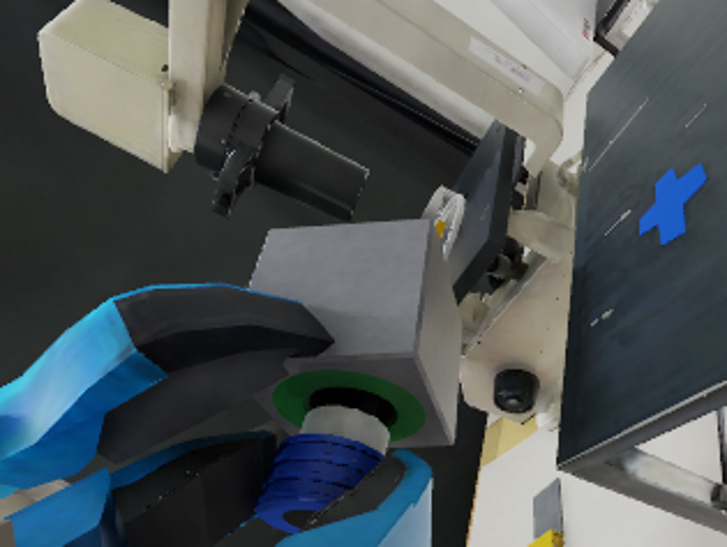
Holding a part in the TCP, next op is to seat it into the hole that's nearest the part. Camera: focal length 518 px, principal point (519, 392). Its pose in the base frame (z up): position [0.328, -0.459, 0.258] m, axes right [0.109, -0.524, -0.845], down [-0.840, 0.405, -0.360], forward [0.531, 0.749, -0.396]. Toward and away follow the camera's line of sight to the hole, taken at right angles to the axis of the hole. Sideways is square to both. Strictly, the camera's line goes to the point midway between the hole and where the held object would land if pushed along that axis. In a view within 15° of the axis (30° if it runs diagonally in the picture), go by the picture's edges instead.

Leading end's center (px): (348, 426)
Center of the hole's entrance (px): (351, 411)
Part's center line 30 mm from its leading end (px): (326, 498)
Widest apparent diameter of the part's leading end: 86 px
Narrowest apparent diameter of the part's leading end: 38 px
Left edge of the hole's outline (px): (304, 403)
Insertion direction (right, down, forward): [-0.02, -0.85, 0.53]
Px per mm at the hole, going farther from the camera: 1.2
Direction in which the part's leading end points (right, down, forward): [0.08, -0.82, 0.57]
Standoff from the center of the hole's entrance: 7 mm
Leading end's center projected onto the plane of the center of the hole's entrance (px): (351, 410)
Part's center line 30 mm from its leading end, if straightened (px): (335, 500)
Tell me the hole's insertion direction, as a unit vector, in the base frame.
[0.99, 0.06, 0.11]
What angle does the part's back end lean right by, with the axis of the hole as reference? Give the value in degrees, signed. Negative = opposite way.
-6
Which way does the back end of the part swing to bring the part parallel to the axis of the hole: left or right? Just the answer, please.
Right
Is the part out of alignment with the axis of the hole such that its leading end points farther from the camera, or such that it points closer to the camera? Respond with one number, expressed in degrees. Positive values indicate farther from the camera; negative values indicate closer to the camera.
1
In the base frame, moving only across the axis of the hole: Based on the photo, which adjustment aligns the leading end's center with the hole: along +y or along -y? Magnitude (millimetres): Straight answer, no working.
0 mm
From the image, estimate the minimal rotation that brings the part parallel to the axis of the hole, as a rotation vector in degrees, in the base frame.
[0, -6, 1]
